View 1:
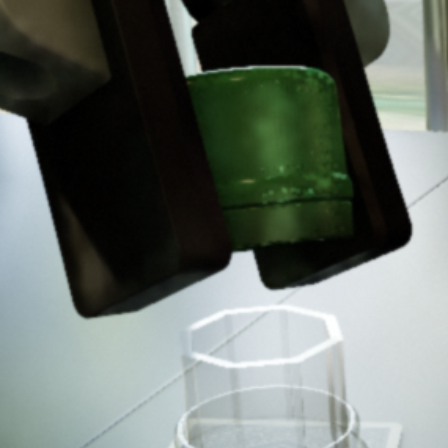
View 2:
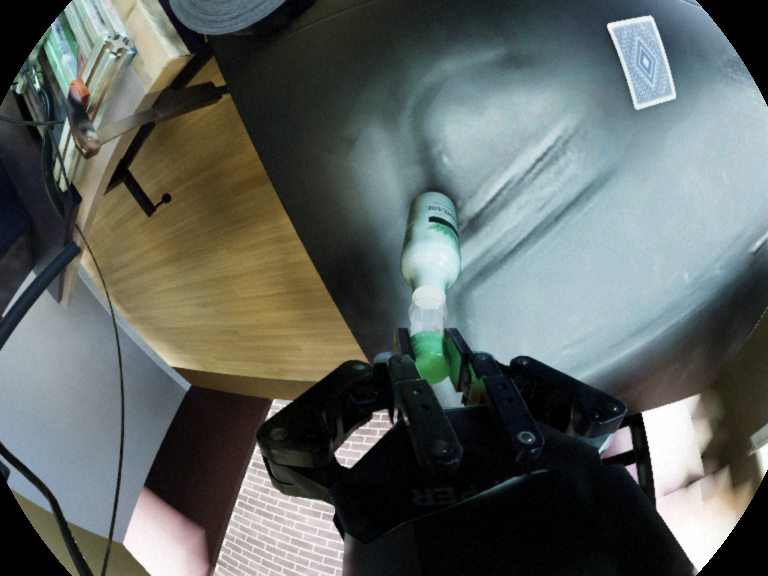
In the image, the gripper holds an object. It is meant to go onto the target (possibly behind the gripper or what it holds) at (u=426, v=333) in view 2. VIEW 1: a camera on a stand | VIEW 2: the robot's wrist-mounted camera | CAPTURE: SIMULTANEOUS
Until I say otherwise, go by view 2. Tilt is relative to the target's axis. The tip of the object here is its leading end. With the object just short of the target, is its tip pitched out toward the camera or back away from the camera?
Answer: Back away from the camera
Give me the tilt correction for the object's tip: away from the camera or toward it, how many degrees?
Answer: Toward the camera, 14°
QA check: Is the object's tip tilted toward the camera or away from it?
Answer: The tip is tilted 14° away from the camera.
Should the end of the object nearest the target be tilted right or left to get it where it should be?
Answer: right
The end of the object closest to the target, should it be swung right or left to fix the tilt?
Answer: It should be swung right.
